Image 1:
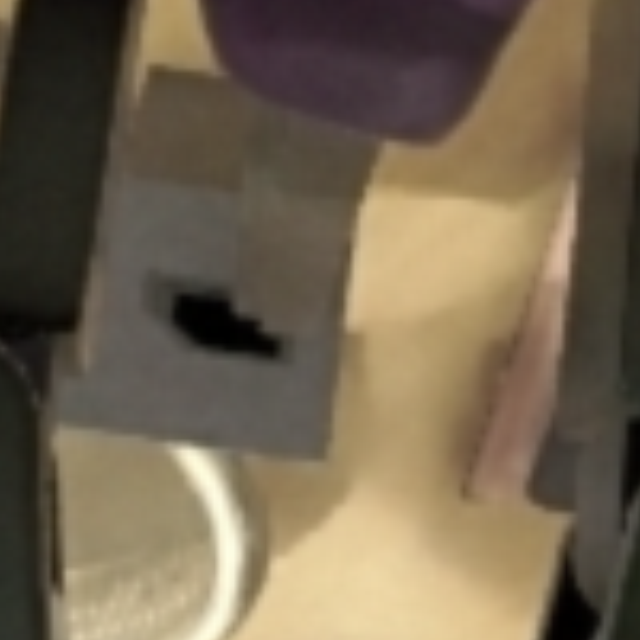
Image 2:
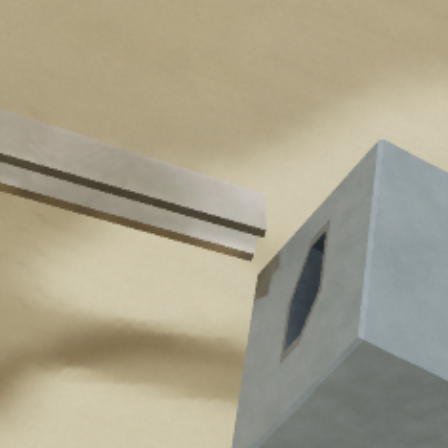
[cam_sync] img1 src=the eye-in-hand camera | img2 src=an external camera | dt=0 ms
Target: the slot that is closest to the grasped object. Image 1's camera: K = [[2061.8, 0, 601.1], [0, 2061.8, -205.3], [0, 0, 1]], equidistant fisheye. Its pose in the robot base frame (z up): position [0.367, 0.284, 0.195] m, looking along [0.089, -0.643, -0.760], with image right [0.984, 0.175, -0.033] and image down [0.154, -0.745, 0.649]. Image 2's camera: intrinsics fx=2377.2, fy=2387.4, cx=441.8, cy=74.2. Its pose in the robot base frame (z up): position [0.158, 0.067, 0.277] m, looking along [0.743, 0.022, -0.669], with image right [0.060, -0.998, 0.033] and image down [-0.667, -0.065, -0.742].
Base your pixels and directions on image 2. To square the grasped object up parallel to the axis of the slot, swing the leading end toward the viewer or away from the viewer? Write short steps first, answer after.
If it were straight, the grasped object would be seen about 73° from end-on
It's seen about 85° from end-on
Its back end leans 85 - 73 = 12° away from the viewer, so its leading end points toward the viewer
Answer: away

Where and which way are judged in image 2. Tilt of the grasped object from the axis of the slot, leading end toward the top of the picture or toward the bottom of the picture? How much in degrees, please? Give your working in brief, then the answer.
Leading end at (265, 229)
30 mm back along its center line: (27, 159)
If it were straight, that would be at (47, 121)
The difference has a component of 43.0 px toward the bottom of the picture
At about 8.45 px/mm, that's 43.0 / 8.45 = 5.1 mm
Its back end leans asin(5.1 / 30) = 10° that way, so its leading end points toward the top of the picture
Answer: up, 10 degrees

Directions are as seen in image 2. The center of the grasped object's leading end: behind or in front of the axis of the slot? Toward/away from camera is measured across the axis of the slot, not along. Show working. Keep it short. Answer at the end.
Leading end at (265, 229), slot at (305, 290)
Gap along the axis ≈ 6.4 mm
Pushed straight in, it lands at (309, 251)
Its miss has a component of 13.2 px away from the viewer
Scale that way ≈ 2.61 px/mm
Offset = 13.2 / 2.61 = 5.1 mm
Answer: behind

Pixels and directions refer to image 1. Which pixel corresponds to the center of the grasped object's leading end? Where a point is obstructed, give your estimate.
(275, 322)

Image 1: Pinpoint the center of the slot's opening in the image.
(217, 318)

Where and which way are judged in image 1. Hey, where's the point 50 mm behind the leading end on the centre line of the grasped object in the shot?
(303, 150)

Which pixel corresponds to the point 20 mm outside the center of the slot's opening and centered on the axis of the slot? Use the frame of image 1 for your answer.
(208, 309)

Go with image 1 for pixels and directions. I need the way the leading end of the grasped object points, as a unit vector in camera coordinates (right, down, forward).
[-0.19, 0.53, 0.83]

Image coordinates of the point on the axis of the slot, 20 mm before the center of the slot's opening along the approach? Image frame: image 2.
(161, 219)

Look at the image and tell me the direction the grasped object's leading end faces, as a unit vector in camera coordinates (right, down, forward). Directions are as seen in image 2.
[0.95, 0.29, 0.14]

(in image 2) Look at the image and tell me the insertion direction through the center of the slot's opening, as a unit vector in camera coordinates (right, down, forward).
[0.83, 0.44, 0.33]

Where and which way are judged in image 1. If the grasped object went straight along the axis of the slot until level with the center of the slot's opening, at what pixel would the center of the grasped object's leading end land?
(277, 325)

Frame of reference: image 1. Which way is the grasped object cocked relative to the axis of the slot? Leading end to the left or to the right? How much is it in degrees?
left, 4 degrees

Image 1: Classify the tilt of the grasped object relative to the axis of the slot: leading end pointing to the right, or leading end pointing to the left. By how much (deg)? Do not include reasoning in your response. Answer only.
left, 4 degrees

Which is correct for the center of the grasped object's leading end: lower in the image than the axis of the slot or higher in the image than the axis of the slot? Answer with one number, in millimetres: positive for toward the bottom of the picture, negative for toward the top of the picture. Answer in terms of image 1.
0.5
